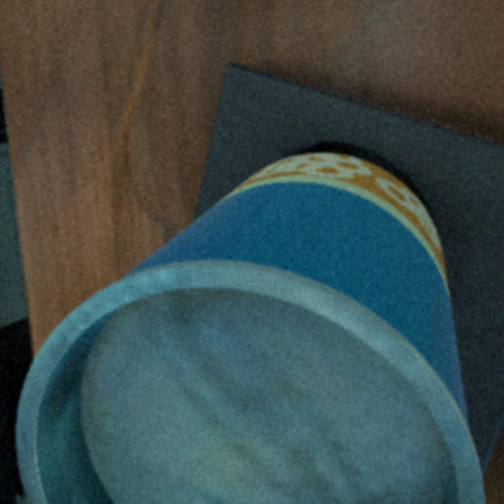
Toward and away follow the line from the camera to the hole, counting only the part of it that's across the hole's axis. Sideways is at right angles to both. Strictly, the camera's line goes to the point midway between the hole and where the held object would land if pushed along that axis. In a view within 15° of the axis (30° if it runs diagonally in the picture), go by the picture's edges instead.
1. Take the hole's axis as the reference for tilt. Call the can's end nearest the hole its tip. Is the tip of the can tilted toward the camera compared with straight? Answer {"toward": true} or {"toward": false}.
{"toward": false}
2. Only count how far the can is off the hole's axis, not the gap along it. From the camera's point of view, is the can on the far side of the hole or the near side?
The near side
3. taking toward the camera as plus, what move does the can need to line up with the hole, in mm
-1.0 mm
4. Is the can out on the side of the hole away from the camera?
No
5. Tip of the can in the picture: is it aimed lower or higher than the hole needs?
higher
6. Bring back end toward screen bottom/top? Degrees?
Toward screen top, 14°
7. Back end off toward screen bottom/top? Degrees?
Toward screen bottom, 14°
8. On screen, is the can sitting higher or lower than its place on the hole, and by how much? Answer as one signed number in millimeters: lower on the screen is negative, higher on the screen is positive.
-2.5 mm
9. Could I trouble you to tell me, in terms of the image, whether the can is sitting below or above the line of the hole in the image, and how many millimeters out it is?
Below, 2.5 mm
